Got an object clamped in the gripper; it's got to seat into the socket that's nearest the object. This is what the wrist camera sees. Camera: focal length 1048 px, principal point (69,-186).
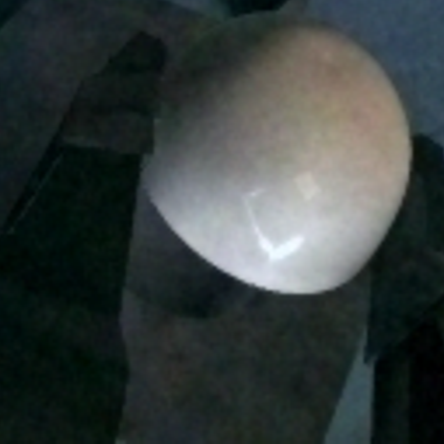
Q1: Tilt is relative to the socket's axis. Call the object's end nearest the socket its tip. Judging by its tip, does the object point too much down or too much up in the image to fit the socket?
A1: down
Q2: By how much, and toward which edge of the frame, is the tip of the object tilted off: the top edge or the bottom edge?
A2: 13° toward the bottom edge
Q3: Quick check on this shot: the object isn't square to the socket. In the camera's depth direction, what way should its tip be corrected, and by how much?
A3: Toward the camera, 4°
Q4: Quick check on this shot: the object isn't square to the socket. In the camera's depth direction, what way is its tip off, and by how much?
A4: Away from the camera, 4°
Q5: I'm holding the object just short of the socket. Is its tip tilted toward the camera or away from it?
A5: Away from the camera.
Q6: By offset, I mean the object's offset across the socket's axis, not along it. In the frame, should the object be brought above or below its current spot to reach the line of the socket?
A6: Above
